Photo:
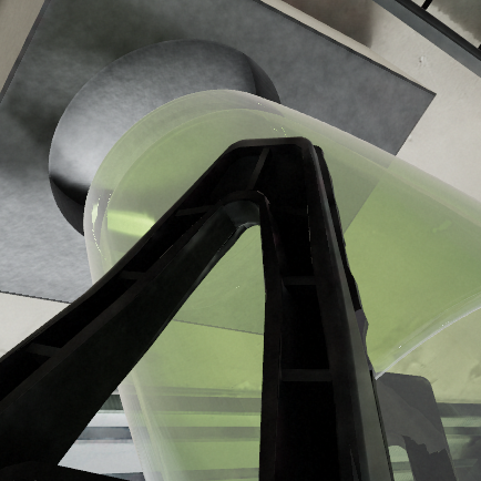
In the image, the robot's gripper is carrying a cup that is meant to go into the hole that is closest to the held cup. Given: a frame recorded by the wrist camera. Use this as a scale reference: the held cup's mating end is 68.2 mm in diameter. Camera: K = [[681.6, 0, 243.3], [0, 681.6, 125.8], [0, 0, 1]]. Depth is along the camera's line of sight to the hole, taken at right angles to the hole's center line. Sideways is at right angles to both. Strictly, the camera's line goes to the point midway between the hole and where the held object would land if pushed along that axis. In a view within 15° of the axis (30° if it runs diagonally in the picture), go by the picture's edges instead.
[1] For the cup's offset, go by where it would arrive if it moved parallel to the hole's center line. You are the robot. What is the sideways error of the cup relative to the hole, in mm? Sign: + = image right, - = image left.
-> -0.8 mm
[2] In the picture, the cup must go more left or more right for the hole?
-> More right
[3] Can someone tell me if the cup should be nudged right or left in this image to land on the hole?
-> It should be nudged right.
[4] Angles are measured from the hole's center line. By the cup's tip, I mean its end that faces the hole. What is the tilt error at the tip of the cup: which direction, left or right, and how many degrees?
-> Left, 5°
